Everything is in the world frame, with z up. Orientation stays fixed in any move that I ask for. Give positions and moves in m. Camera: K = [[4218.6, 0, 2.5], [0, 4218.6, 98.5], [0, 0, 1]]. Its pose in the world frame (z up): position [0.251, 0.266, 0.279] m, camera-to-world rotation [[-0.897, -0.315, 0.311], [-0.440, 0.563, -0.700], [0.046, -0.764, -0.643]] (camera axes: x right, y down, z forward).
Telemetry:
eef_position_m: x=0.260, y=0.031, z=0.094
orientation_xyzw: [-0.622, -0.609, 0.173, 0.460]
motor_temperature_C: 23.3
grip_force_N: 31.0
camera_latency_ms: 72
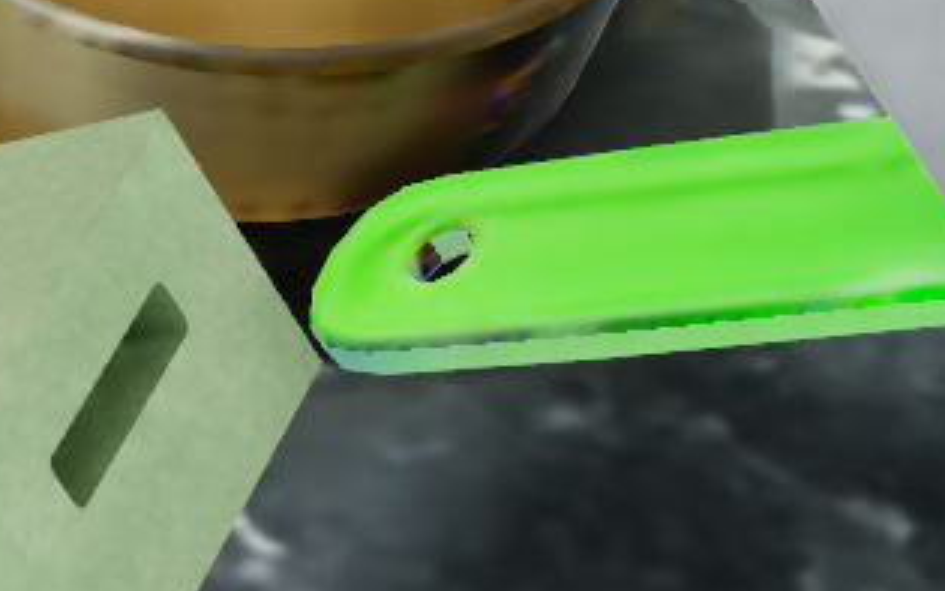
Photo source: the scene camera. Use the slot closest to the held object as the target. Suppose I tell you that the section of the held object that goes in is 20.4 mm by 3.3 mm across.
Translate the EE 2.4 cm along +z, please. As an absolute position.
x=0.260, y=0.031, z=0.118

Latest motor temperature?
23.3 C

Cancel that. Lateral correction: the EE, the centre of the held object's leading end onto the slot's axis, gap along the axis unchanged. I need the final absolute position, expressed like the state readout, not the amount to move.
x=0.261, y=0.044, z=0.095
